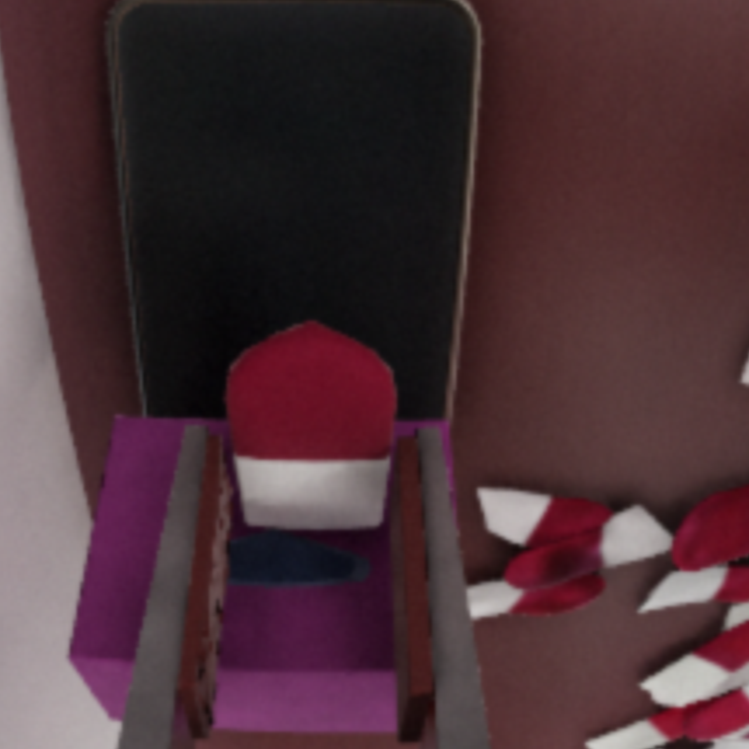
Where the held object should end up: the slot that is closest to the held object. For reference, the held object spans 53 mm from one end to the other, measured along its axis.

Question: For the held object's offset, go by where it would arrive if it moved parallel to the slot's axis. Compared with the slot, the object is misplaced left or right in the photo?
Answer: Right
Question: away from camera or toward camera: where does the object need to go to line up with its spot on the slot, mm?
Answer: toward camera, 5.8 mm
